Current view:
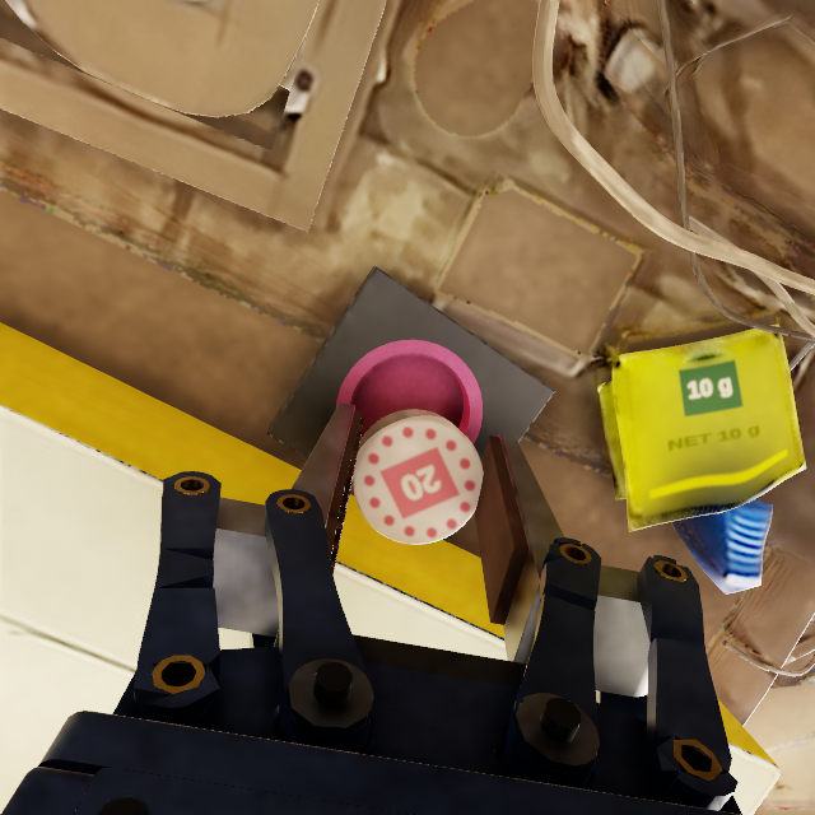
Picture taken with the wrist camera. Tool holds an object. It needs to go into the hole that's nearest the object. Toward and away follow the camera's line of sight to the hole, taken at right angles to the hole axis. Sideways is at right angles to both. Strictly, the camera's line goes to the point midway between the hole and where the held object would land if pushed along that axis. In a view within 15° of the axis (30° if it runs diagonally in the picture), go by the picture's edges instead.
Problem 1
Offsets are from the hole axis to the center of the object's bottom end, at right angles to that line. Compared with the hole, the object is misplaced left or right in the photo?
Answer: Left

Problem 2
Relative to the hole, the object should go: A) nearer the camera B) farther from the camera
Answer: A

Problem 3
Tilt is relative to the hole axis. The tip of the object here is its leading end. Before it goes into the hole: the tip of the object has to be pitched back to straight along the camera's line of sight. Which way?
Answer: Toward the lens

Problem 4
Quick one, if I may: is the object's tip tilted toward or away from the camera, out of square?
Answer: Away

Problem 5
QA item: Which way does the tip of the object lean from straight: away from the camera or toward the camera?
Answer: The tip leans 3.3° away from the camera.
